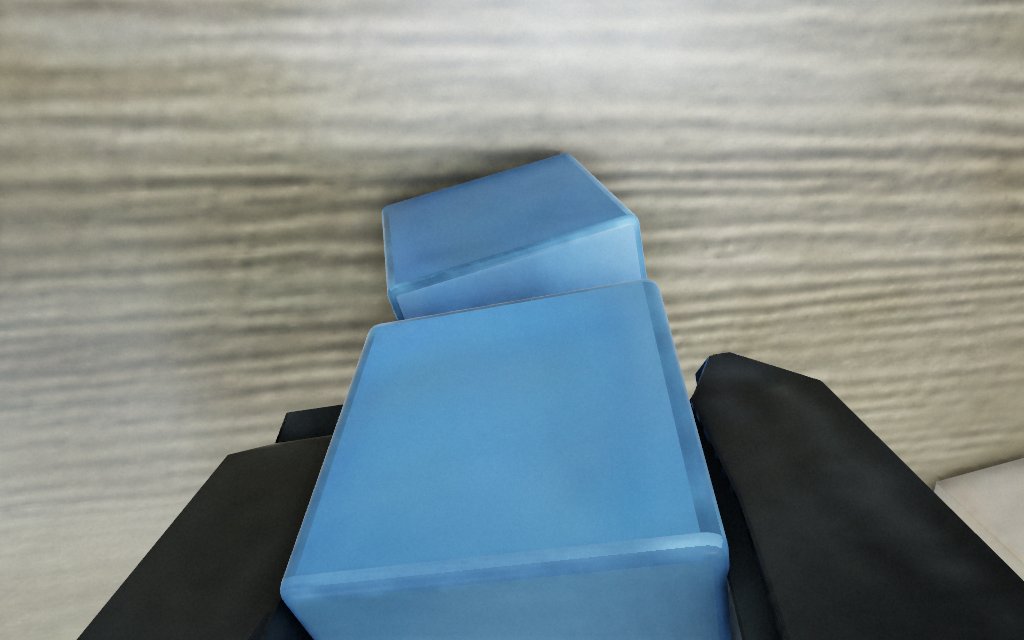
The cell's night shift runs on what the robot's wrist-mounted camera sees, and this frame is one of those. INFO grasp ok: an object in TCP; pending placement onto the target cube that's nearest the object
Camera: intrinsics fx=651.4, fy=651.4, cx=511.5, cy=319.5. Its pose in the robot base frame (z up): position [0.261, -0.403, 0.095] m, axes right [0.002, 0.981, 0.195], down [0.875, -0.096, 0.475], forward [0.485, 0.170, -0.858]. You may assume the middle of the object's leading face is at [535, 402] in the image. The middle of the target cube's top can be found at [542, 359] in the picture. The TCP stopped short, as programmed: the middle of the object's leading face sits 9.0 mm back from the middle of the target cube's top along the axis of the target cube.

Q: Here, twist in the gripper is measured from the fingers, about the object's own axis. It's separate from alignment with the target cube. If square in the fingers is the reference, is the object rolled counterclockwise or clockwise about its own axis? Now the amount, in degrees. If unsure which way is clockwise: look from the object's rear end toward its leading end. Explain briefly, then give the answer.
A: Across its leading end, its midline runs from [410, 420] to [670, 382]
Square in the fingers, that would run from [410, 420] to [670, 382]
So it's rolled about 0°
Answer: 0°
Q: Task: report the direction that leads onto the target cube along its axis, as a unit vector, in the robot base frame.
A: [0.00, 0.00, -1.00]
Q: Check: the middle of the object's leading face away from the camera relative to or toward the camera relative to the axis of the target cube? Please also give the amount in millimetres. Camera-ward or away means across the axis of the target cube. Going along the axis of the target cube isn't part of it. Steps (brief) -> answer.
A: Leading end at [535, 402], target cube at [542, 359]
Gap along the axis ≈ 9.0 mm
Pushed straight on, it lands at [519, 359]
Its miss has a component of 9.3 px toward the camera
Scale that way ≈ 6.7 px/mm
Offset = 9.3 / 6.7 = 1.4 mm
Answer: Toward, 1.4 mm
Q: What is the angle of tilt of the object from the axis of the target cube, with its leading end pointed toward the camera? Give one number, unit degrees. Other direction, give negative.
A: 3
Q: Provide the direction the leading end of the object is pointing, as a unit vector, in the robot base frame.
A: [-0.13, 0.23, -0.97]
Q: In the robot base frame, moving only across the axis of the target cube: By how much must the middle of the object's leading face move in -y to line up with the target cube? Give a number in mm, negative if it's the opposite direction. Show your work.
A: Move right ≈ 2.6 mm, along [-0.34, 0.94, 0.00]
Move away from the camera ≈ 1.4 mm, along [0.94, 0.34, 0.00]
y: 2.6 × 0.94 + 1.4 × 0.34 = 2.9 mm
Answer: -2.9
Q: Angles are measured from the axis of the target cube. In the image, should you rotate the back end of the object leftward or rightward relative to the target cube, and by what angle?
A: Rightward, 15°
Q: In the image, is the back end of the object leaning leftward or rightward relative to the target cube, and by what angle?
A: Leftward, 15°
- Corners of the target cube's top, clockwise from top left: [383, 291], [640, 211], [670, 415], [459, 484]
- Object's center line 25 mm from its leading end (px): [534, 620]
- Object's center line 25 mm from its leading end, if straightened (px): [608, 590]
